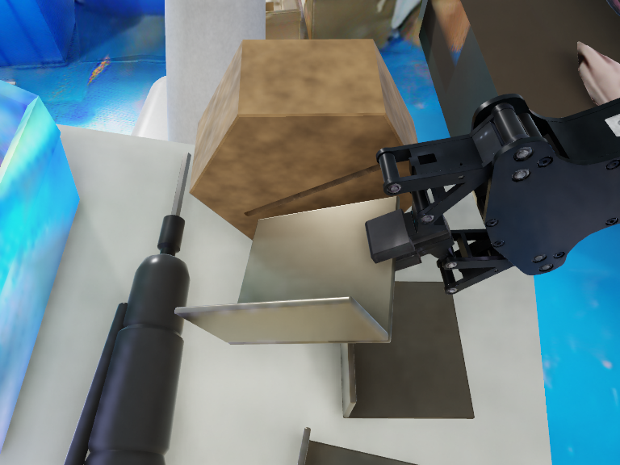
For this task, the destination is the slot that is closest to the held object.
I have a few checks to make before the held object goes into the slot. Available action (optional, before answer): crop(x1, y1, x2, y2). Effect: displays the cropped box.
crop(220, 60, 560, 400)
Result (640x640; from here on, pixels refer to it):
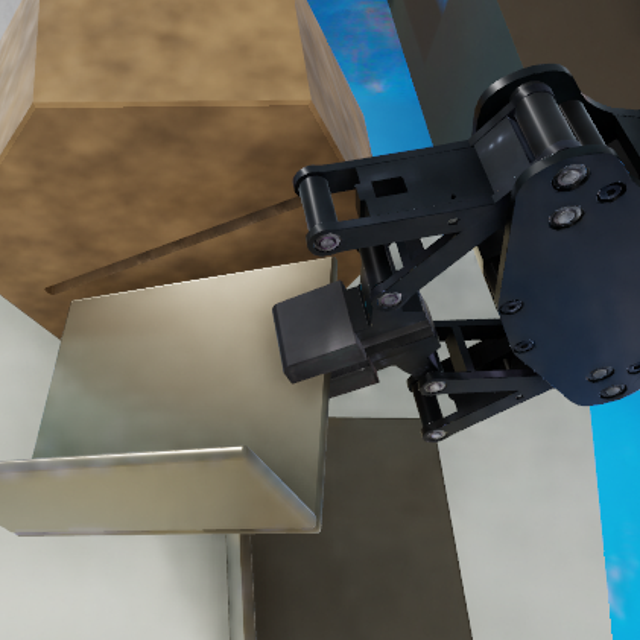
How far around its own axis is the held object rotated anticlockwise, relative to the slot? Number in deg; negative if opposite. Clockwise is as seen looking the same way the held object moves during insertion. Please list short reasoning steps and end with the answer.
Across its leading end, its midline runs from x=75, y=301 to x=333, y=257
Matched to the slot, that would run from x=76, y=302 to x=332, y=256
So it's rolled about 1° clockwise
=> -1
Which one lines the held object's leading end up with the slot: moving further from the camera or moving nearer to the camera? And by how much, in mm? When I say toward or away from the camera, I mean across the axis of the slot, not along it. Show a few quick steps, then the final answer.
Leading end at x=194, y=281, slot at x=168, y=248
Gap along the axis ≈ 11.0 mm
Pushed straight in, it lands at x=192, y=248
Its miss has a component of 1.1 px further from the camera
Scale that way ≈ 2.18 px/mm
Offset = 1.1 / 2.18 = 0.5 mm
=> 0.5 mm nearer
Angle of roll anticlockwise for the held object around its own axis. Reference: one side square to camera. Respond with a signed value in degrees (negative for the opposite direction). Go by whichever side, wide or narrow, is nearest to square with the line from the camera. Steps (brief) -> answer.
Across its leading end, its midline runs from x=75, y=301 to x=333, y=257
Square to the camera, that would run from x=51, y=258 to x=337, y=304
So it's rolled about 32° anticlockwise
=> 32
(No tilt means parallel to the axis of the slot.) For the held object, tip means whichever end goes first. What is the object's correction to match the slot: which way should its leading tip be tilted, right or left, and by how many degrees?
Left, 11 degrees
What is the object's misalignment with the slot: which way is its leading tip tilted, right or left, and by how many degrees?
Right, 11 degrees
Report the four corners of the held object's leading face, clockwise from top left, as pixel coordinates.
x=72, y=298, x=331, y=254, x=335, y=261, x=77, y=304
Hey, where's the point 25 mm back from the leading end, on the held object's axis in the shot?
x=180, y=362
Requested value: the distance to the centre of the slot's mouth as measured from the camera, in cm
23.9 cm
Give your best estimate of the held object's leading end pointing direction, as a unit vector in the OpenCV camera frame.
[0.15, -0.85, 0.50]
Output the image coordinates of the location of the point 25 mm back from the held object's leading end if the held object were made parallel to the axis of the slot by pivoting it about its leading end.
x=199, y=362
